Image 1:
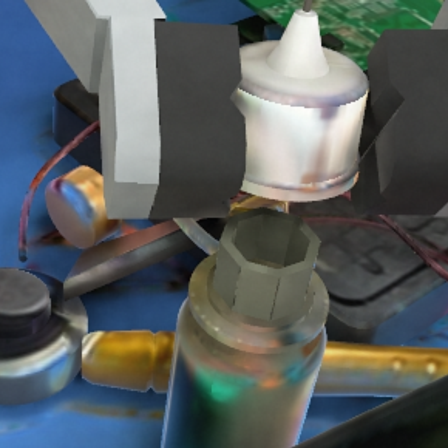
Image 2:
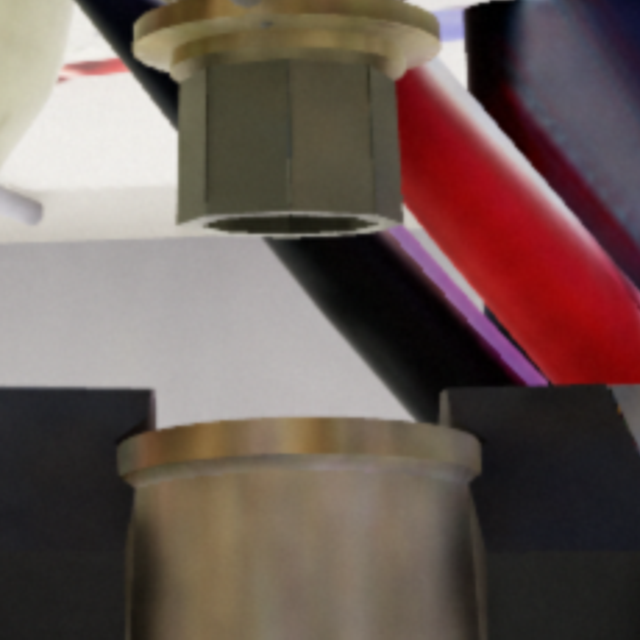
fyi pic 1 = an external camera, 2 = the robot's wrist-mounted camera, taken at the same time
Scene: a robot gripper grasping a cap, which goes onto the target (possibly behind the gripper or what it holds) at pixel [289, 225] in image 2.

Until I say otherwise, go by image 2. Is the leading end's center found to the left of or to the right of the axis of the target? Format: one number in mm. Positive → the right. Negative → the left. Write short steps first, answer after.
Leading end at [298, 449], target at [289, 225]
Gap along the axis ≈ 11.2 mm
Pushed straight on, it lands at [294, 220]
Its miss has a component of 4.2 px to the right
Scale that way ≈ 16.68 px/mm
Offset = 4.2 / 16.68 = 0.3 mm
Final answer: 0.3
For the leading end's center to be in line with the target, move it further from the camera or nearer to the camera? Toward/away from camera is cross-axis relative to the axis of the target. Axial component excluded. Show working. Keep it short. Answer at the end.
Image 2: leading end at [298, 449], target at [289, 225]
Image 1: leading end at [282, 161], target at [270, 240]
Let g be the gap along the axis, d the offset away from image 2's camera, and s the offset to the right in image 2
s ≈ 0.3 mm
In image 2 it looks 10.9 mm out along the axis: 0.99 g + 0.1 d = 10.9
In image 1 it looks 10.1 mm out along the axis: 0.75 g - 0.62 d + 0.21 s = 10.1
Solving: g = 11.3 mm, d = -2.6 mm
Final answer: further
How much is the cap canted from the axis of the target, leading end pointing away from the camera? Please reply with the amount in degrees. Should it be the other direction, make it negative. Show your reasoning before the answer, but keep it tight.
If it were straight, the cap would be seen about 92° from end-on
It's seen about 82° from end-on
Its tail end leans 92 - 82 = 10° nearer to the camera, so its leading end points further from the camera
Final answer: 10
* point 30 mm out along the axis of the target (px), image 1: [312, 41]
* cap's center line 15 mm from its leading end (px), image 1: [300, 47]
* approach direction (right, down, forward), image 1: [-0.12, 0.65, 0.75]
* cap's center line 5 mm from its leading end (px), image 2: [301, 564]
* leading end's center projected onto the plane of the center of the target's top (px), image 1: [268, 227]
